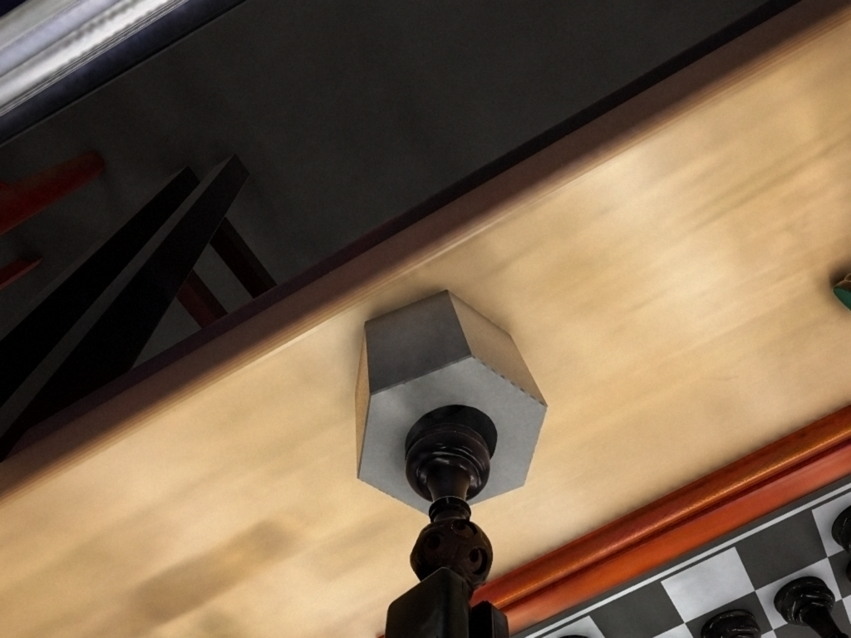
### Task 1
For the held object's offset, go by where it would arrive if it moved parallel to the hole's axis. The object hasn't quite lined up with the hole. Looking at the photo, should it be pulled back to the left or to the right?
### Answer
It should be pulled back to the right.
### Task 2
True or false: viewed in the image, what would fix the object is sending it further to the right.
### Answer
True
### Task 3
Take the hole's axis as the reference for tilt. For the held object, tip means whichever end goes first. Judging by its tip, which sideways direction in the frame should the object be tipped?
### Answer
Left
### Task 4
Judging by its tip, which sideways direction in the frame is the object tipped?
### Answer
Right
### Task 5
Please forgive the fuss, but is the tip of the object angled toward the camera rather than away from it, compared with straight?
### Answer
No
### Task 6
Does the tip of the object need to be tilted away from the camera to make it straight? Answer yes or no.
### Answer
no
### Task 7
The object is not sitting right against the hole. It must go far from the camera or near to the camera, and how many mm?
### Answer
Near to the camera, by 3 mm.
